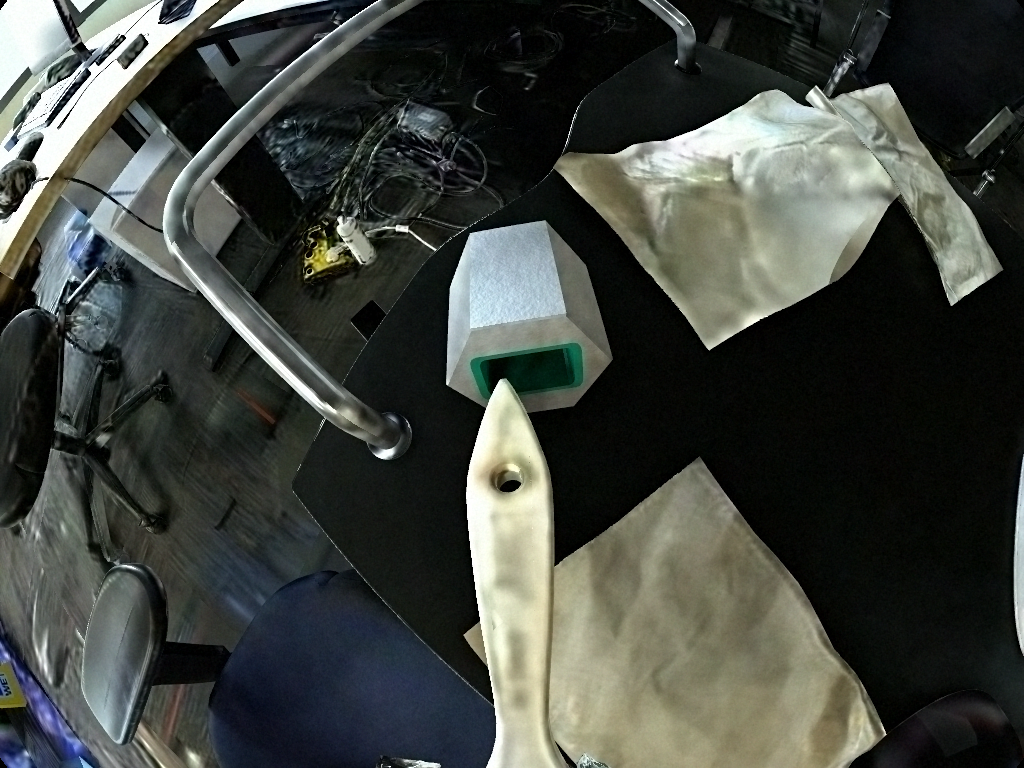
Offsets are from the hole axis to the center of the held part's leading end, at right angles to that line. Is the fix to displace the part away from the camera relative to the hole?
No

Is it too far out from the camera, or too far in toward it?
Too far out from the camera, 1 mm.

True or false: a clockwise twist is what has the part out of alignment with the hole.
True

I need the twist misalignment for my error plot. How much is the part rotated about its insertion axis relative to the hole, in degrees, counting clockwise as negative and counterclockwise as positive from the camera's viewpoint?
-3°

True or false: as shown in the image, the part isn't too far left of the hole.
False

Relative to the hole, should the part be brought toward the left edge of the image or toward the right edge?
It should be brought toward the right edge.

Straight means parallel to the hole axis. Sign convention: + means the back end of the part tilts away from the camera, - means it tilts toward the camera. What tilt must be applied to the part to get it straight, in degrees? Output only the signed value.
-5

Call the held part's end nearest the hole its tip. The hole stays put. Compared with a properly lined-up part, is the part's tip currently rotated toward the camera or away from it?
The tip is rotated 5° toward the camera.

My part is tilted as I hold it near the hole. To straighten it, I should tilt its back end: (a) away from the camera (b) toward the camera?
b
